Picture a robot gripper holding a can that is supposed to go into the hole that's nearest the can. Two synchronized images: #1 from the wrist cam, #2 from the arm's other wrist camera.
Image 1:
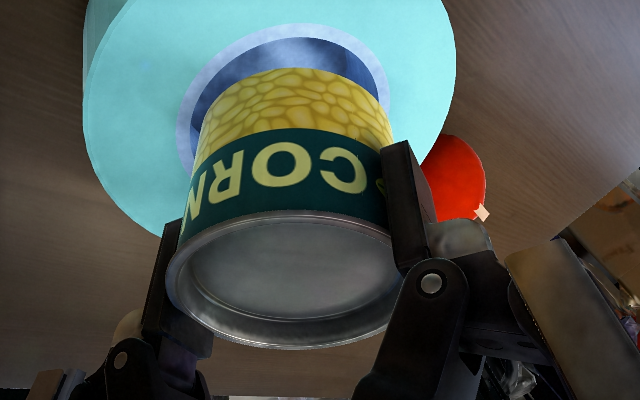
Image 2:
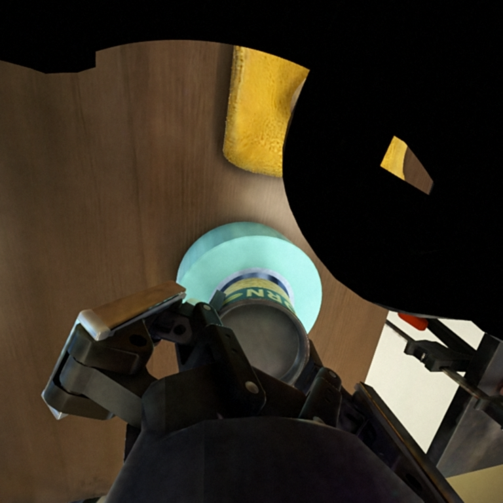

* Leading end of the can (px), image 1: (297, 148)
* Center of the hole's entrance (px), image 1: (289, 130)
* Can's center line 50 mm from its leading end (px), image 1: (296, 275)
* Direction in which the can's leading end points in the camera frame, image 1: [-0.03, -0.75, 0.66]
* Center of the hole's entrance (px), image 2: (252, 308)
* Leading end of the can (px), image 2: (254, 315)
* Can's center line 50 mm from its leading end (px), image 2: (254, 346)
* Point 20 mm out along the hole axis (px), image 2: (258, 322)
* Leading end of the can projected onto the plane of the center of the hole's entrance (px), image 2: (251, 309)
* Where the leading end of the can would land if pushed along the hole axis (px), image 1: (289, 131)
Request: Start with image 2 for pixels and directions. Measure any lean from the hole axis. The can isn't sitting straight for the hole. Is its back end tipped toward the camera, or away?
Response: Toward
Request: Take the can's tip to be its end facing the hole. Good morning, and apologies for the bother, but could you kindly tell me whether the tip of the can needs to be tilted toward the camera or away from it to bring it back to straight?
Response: Toward
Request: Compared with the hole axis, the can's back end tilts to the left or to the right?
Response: Left
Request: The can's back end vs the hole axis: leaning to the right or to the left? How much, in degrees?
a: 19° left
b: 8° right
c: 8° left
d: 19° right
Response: c
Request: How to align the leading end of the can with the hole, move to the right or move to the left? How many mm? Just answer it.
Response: Right, 0.5 mm
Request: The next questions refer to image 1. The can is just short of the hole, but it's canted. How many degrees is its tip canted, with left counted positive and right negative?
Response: -18°
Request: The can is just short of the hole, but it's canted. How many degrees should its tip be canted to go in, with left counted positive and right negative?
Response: +18°
